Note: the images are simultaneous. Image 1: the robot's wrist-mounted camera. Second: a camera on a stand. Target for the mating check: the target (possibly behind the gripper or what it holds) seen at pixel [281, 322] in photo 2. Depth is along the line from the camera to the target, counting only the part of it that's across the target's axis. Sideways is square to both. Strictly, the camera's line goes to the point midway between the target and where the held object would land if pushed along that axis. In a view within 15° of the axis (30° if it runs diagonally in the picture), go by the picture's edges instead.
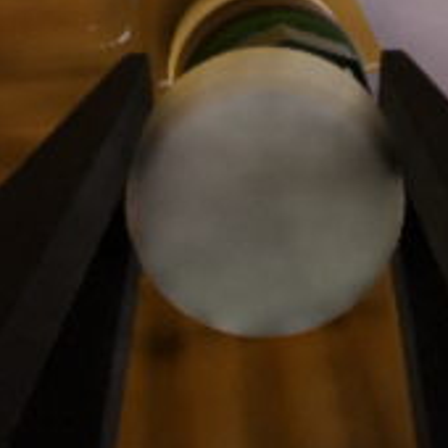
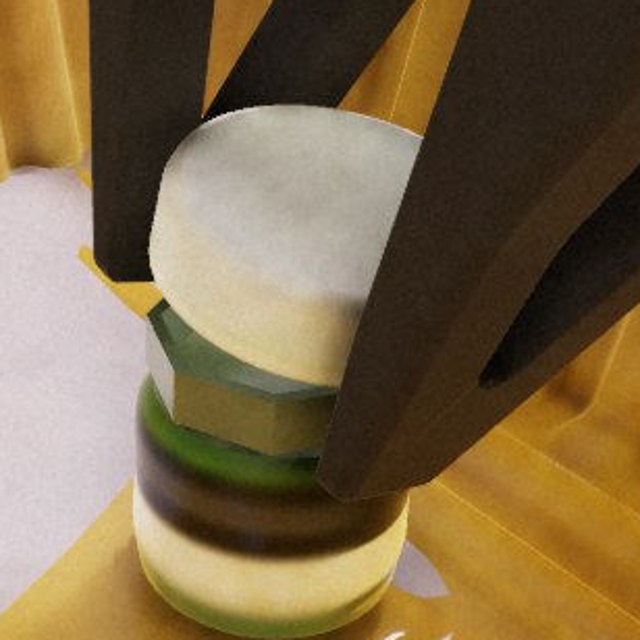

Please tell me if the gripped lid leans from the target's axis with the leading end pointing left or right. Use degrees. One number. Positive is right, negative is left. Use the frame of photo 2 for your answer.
-9.6
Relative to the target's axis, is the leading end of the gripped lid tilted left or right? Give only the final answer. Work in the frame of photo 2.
Left
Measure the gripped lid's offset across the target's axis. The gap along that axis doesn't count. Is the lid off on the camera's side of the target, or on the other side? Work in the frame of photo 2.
the camera's side
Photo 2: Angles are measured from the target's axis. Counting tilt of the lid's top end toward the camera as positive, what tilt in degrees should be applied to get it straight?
-6.2°
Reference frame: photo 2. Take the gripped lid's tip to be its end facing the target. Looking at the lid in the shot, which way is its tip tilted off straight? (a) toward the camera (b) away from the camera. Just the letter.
b
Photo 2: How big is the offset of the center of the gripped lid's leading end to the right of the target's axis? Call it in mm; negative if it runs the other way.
+3.4
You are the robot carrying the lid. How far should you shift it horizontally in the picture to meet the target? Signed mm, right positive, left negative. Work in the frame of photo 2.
-3.4 mm
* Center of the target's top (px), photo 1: (289, 135)
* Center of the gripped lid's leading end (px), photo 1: (266, 170)
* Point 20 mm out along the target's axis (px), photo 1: (326, 217)
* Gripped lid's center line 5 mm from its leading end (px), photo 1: (265, 193)
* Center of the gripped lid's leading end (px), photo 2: (319, 272)
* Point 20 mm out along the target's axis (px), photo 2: (290, 140)
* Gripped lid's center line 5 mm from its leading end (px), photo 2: (331, 230)
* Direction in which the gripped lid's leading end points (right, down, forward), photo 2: [-0.16, 0.76, 0.64]
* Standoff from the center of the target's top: 7.9 mm
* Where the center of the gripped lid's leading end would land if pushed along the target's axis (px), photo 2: (314, 341)
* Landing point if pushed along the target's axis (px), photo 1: (255, 140)
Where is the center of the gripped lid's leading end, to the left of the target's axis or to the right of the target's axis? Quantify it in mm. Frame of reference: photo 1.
4.4 mm left
